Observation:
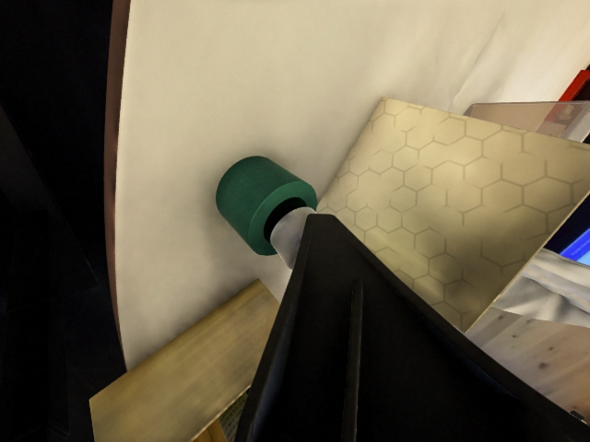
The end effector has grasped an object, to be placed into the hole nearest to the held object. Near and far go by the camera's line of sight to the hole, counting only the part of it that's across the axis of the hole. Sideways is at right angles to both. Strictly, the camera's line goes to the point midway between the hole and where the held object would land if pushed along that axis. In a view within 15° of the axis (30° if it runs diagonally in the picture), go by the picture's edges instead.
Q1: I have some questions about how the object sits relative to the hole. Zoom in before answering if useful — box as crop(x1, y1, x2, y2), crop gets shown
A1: crop(230, 180, 330, 280)
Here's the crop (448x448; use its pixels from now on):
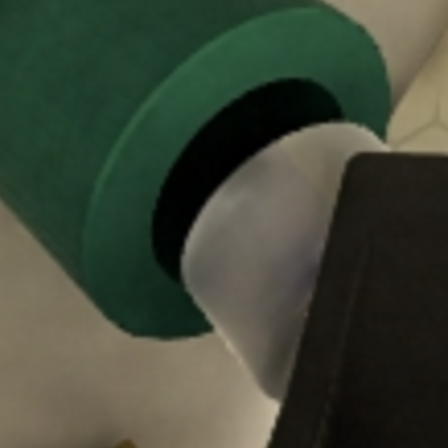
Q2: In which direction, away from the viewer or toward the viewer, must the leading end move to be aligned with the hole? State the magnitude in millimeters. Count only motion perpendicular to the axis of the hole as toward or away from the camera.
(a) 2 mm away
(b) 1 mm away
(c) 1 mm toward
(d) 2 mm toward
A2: d
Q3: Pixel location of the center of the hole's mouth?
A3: (254, 187)
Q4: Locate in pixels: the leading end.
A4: (285, 216)
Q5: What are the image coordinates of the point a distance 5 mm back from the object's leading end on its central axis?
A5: (308, 244)
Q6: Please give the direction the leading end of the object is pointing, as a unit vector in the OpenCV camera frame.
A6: [-0.56, -0.63, 0.54]
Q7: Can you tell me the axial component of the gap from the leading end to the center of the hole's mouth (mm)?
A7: 5
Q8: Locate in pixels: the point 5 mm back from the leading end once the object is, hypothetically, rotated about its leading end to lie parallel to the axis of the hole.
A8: (312, 239)
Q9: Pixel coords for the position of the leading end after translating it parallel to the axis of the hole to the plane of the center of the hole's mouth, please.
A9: (259, 195)
